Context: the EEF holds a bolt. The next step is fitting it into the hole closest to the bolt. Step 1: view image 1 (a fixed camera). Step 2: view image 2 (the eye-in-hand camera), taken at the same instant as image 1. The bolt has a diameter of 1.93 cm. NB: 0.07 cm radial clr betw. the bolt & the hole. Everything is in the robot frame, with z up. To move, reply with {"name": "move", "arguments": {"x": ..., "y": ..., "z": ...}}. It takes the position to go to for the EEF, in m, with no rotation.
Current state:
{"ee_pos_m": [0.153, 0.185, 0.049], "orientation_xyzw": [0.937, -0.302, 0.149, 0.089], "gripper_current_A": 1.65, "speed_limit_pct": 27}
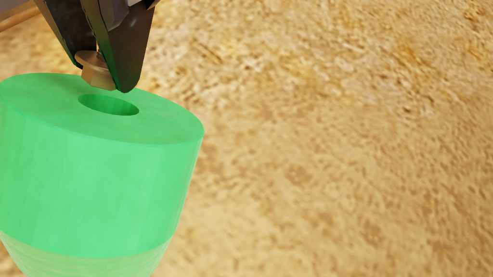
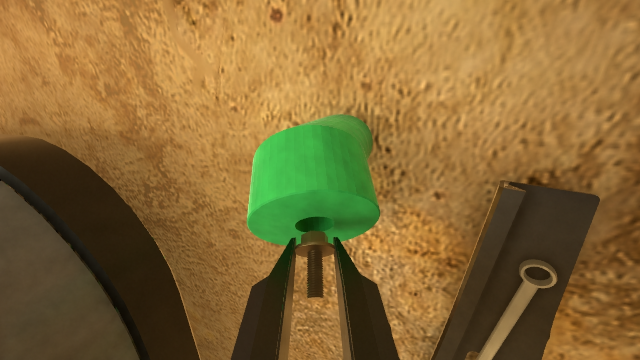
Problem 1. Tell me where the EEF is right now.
[0.153, 0.185, 0.049]
